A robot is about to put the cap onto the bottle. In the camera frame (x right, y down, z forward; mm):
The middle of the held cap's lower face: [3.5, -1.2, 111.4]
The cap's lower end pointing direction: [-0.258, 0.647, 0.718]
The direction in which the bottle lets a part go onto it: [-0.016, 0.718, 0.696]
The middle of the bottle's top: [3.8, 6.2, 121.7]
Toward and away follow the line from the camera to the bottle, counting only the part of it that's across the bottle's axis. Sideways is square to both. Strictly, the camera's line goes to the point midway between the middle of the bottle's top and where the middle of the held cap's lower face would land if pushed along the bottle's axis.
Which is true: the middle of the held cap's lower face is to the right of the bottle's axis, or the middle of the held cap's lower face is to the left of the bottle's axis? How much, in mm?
0 mm
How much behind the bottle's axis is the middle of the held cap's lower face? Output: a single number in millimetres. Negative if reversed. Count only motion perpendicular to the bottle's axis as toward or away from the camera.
-2
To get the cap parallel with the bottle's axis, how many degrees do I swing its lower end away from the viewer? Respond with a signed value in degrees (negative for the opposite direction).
-3
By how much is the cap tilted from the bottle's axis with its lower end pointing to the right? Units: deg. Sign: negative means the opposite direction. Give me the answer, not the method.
-14
